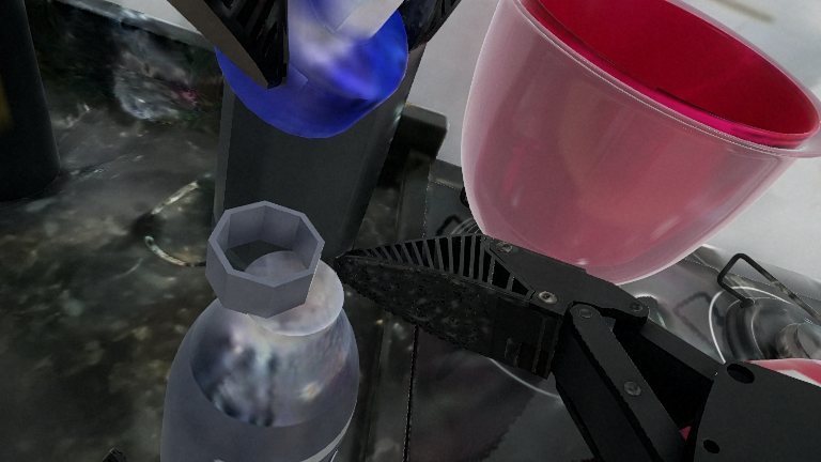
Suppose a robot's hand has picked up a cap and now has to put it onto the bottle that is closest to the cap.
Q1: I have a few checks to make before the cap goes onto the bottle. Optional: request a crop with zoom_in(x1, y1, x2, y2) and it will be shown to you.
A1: zoom_in(100, 0, 500, 400)
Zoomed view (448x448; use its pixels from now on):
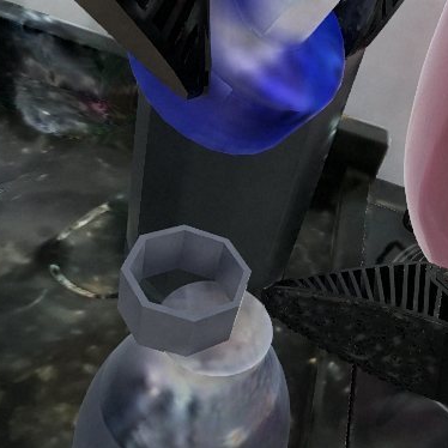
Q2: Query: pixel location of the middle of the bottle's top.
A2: (189, 270)
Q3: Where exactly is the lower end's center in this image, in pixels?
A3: (218, 69)
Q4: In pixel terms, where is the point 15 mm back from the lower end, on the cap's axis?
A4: (266, 17)
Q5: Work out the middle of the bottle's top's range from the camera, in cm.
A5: 11.7 cm
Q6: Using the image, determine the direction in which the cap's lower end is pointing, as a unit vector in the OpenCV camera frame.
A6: [-0.61, 0.25, 0.75]
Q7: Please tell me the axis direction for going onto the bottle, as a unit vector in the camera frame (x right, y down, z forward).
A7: [-0.32, 0.66, 0.68]
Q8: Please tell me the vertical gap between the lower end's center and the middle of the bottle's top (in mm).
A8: 38 mm
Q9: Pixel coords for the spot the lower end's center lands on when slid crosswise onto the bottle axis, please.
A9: (222, 105)
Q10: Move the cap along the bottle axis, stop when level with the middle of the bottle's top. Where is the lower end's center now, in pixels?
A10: (188, 233)
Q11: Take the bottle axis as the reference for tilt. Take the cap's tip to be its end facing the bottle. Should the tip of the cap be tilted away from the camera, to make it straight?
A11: No
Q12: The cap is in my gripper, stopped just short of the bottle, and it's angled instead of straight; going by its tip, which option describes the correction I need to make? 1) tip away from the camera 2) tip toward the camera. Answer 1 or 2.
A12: 2
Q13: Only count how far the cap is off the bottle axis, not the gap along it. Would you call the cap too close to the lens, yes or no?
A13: No
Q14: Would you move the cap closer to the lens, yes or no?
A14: Yes
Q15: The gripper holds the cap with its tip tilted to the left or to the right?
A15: The tip is tilted to the left.
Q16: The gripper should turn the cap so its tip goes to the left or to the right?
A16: So the tip goes to the right.
